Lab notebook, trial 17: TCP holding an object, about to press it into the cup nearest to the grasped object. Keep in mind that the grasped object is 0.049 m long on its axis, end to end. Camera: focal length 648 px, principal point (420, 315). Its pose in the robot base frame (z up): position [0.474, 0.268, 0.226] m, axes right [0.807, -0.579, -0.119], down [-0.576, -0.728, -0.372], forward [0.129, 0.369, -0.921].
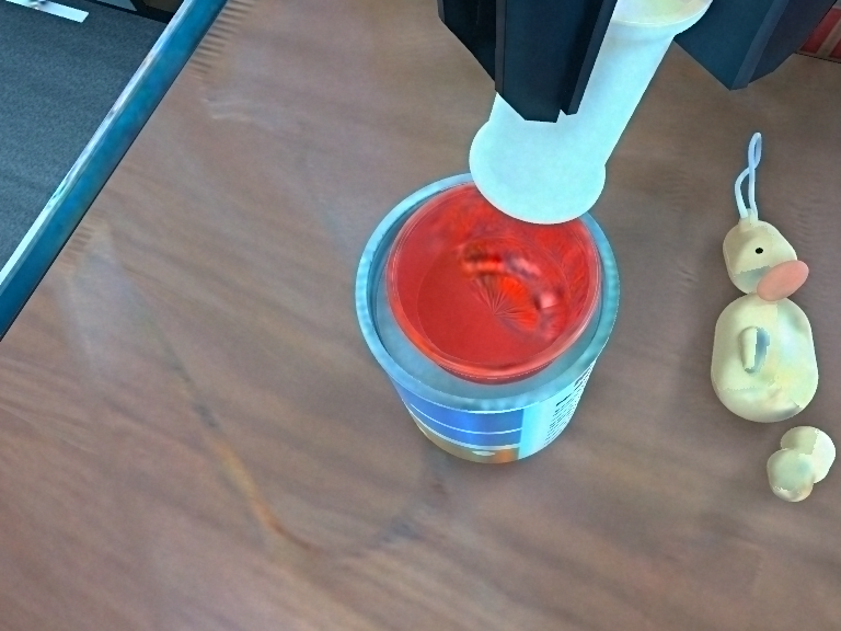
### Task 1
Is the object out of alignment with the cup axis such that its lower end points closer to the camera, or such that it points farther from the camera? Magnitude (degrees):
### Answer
5.2° closer

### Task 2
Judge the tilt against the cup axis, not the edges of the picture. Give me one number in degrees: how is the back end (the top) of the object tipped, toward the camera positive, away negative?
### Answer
-5.2°

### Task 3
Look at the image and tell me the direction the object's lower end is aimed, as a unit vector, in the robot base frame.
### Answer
[-0.22, 0.07, -0.97]

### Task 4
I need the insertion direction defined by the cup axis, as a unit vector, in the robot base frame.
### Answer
[0.00, 0.00, -1.00]

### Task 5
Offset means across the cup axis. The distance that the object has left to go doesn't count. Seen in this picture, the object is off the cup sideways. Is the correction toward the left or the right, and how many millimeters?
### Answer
Toward the left, 9.0 mm

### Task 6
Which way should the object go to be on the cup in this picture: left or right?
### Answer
left

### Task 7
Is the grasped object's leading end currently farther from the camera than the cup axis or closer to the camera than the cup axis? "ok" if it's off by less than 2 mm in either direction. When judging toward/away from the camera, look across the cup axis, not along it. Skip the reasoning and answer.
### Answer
Farther

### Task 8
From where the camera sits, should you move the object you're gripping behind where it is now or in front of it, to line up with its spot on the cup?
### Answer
In front

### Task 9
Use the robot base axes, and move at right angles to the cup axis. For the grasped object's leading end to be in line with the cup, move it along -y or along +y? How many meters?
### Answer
0.0091 m -y

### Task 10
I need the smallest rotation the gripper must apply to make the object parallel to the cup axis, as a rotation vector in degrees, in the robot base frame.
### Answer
[-4, -13, 0]

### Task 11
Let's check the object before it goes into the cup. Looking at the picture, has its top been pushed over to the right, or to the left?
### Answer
Right

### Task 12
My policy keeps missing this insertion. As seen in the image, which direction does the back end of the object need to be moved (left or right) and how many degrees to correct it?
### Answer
Left, 12.4 degrees

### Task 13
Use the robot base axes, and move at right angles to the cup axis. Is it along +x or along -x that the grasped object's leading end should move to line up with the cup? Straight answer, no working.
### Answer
-x
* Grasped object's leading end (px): (535, 168)
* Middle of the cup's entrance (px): (491, 270)
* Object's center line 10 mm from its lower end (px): (548, 136)
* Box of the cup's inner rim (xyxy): [395, 187, 590, 362]
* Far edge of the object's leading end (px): (534, 117)
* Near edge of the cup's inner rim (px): (487, 363)
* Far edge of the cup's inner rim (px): (494, 186)
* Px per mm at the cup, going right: 4.6
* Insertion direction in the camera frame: [0.12, 0.37, 0.92]
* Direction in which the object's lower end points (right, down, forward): [-0.10, 0.44, 0.89]
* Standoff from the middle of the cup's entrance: 0.0102 m
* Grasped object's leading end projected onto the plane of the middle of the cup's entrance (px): (533, 194)
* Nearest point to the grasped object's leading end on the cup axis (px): (490, 248)
